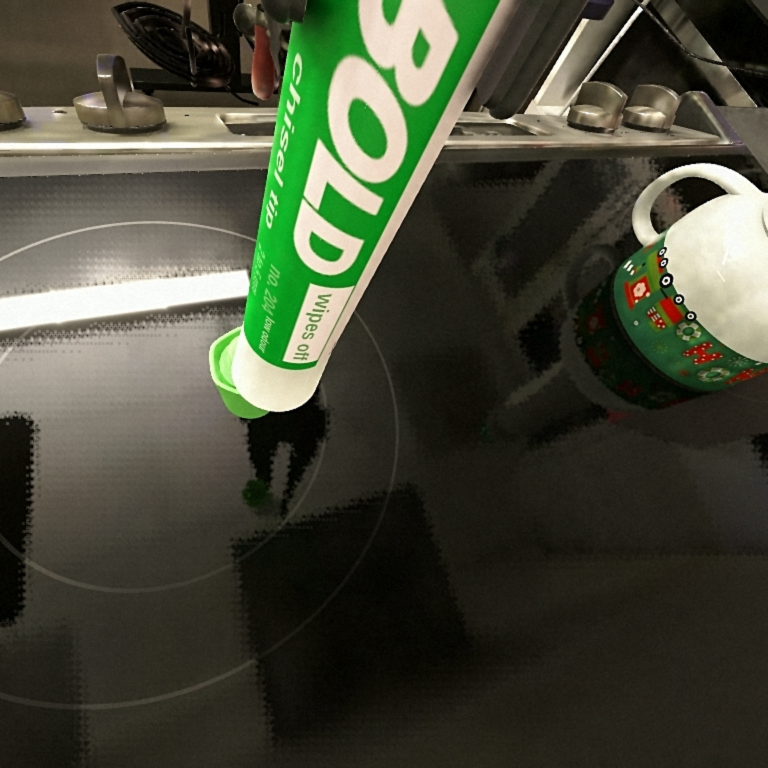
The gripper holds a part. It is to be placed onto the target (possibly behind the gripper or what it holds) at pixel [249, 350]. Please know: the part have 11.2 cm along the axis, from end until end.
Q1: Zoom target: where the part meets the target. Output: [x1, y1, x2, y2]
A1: [170, 270, 390, 490]
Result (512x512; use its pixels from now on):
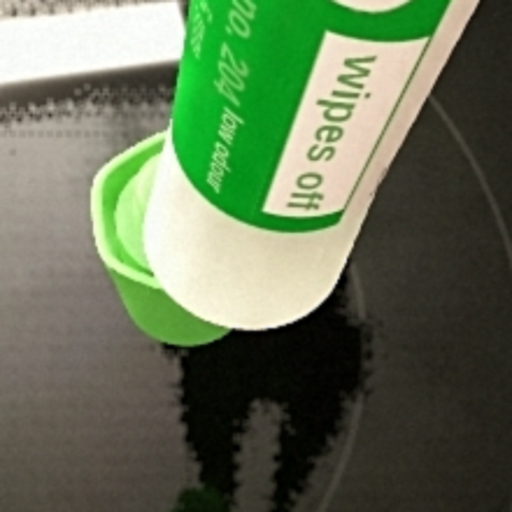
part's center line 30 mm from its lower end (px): [311, 54]
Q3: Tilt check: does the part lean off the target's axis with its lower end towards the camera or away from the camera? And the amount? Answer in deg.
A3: towards, 3 degrees
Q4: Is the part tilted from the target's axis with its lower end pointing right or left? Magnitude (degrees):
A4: left, 7 degrees
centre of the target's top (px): [184, 188]
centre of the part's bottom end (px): [247, 239]
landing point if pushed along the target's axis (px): [246, 250]
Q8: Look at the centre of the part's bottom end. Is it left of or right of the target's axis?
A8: right
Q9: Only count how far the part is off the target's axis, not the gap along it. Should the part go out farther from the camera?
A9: Yes
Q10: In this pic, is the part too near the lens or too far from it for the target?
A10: Too near
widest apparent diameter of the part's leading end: 202 px
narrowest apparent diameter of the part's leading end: 174 px
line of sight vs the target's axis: 26 degrees
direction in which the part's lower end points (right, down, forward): [-0.36, 0.42, 0.83]
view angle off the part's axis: 28 degrees
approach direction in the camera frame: [-0.26, 0.37, 0.89]
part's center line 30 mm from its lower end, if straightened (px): [262, 69]
